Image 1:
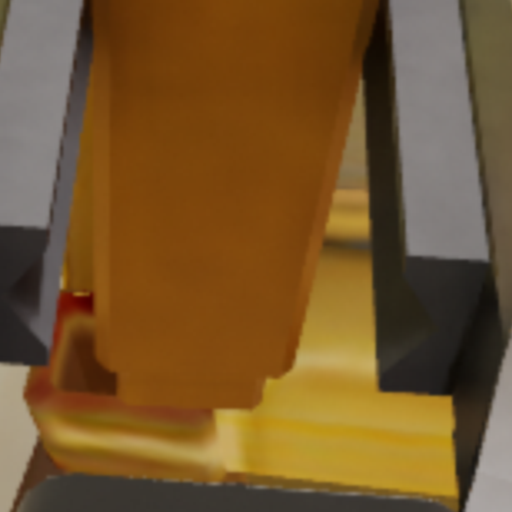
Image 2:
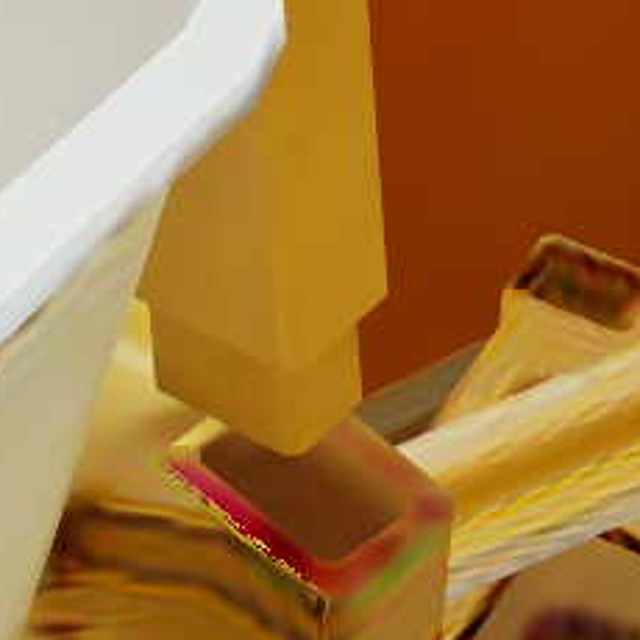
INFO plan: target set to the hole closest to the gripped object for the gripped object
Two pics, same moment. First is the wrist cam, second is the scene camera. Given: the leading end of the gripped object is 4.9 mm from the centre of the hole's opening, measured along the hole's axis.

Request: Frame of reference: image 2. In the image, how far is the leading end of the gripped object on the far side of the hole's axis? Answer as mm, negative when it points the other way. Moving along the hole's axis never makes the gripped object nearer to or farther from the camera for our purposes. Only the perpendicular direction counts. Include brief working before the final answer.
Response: Image 2: bottom at (257,389), hole at (304,479)
Image 1: bottom at (190,368), hole at (127,356)
Let g be the gap along the axis, d the offset away from image 2's camera, and s the offset to the right in image 2
s ≈ -7.1 mm
In image 2 it looks 11.9 mm out along the axis: 0.65 g + 0.76 d = 11.9
In image 1 it looks -5.1 mm out along the axis: 0.47 g - 0.83 d - 0.3 s = -5.1
Solving: g = 4.9 mm, d = 11.5 mm
Final answer: 11.5

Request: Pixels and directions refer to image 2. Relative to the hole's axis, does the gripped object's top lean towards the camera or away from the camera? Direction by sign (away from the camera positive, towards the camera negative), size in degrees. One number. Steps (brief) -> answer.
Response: Bottom at (257,389)
30 mm back along its center line: (242,224)
If it were straight, that would be at (266,238)
The difference has a component of 14.4 px away from the camera
At about 5.55 px/mm, that's 14.4 / 5.55 = 2.6 mm
Its top leans asin(2.6 / 30) = 5° that way, so its bottom points towards the camera
Final answer: 5

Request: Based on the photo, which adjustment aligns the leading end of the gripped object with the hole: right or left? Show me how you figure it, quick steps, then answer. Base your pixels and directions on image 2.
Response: Bottom at (257,389), hole at (304,479)
Gap along the axis ≈ 4.9 mm
Pushed straight in, it lands at (256,412)
Its miss has a component of 52.2 px left
Scale that way ≈ 7.38 px/mm
Offset = 52.2 / 7.38 = 7.1 mm
Final answer: right

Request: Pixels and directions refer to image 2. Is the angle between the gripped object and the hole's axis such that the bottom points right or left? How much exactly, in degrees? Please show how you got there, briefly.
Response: Bottom at (257,389)
30 mm back along its center line: (242,224)
If it were straight, that would be at (266,238)
The difference has a component of 24.4 px left
At about 7.57 px/mm, that's 24.4 / 7.57 = 3.2 mm
Its top leans asin(3.2 / 30) = 6° that way, so its bottom points right
Final answer: right, 6°

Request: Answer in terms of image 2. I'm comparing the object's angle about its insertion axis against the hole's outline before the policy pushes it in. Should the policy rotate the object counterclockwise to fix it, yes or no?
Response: No.

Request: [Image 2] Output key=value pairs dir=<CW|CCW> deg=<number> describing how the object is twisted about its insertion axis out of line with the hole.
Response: dir=CCW deg=8
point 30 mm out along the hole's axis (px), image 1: (105,276)
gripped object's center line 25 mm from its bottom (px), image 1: (197,302)
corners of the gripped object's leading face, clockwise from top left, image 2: (146,384), (221,318), (369,393), (295,461)
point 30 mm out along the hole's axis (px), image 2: (314,331)
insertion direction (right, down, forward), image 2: [-0.01, 0.64, 0.77]
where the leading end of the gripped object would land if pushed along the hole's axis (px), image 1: (192,380)

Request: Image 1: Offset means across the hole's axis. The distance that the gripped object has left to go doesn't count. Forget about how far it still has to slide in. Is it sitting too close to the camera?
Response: Yes

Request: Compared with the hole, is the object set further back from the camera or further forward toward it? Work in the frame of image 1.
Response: Further forward

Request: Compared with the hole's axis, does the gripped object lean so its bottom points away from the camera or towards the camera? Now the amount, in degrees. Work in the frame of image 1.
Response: away, 2°

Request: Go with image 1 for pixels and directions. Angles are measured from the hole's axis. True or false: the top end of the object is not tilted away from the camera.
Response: True
